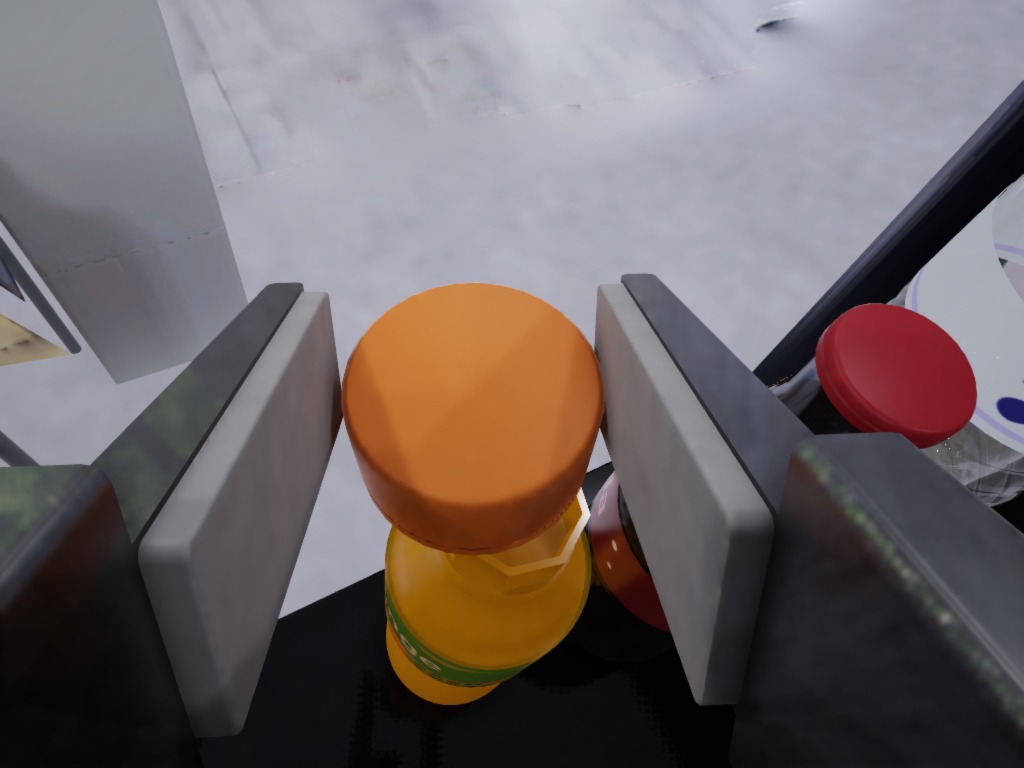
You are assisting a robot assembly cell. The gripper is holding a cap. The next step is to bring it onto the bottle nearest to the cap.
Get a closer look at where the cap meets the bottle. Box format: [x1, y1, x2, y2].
[180, 320, 580, 720]
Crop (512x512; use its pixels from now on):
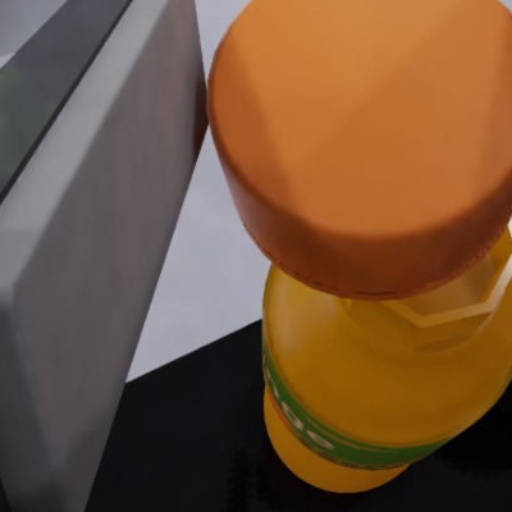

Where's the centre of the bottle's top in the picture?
[433, 233]

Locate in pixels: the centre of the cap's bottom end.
[377, 158]

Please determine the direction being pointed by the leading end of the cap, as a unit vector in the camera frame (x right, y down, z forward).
[-0.04, 0.51, 0.86]

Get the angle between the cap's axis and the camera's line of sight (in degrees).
25

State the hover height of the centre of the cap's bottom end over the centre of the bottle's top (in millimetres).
29.2

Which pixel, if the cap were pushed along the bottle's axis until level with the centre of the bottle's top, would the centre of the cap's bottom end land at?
[353, 243]

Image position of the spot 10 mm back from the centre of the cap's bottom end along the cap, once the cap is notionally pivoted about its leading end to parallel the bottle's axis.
[388, 119]

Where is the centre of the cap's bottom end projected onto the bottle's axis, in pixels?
[476, 148]

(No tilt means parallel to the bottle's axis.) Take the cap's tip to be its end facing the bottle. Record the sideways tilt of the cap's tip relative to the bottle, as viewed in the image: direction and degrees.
Right, 7°

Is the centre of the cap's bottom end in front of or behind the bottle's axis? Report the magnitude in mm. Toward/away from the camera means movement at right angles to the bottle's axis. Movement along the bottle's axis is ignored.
5.8 mm in front

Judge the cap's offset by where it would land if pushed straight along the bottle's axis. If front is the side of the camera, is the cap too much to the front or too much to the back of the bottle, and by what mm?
Too much to the front, 5.8 mm.
